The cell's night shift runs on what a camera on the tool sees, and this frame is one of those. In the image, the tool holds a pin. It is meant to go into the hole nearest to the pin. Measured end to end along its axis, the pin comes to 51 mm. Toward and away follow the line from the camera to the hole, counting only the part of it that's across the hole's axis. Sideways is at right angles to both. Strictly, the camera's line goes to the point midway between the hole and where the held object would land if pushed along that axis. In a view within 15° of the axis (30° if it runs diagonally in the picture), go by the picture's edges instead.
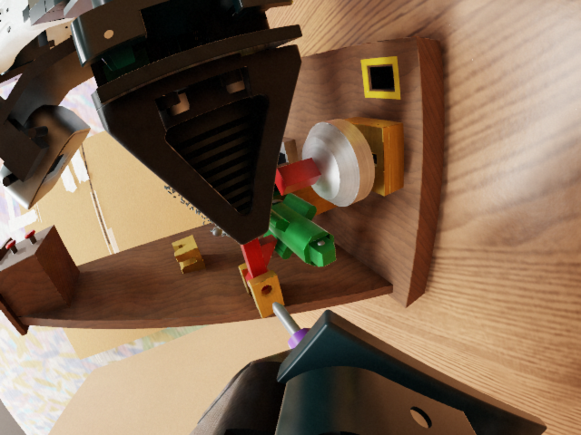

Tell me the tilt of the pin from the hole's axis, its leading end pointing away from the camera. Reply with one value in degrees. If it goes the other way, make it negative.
-7

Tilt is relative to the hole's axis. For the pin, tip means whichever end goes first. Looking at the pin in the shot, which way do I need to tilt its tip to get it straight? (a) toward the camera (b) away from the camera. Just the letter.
b

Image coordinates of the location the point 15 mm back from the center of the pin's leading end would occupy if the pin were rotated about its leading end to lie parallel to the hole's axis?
(287,321)

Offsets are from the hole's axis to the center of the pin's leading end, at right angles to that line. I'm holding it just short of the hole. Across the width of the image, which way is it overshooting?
To the left.

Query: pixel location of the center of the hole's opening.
(267,290)

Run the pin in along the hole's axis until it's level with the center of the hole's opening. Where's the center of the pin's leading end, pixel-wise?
(265,291)

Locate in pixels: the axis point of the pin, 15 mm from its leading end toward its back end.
(288,322)

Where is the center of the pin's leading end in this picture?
(274,303)

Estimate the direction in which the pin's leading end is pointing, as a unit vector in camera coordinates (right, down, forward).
[-0.51, -0.45, 0.73]

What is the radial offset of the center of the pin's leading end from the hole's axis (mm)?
1 mm
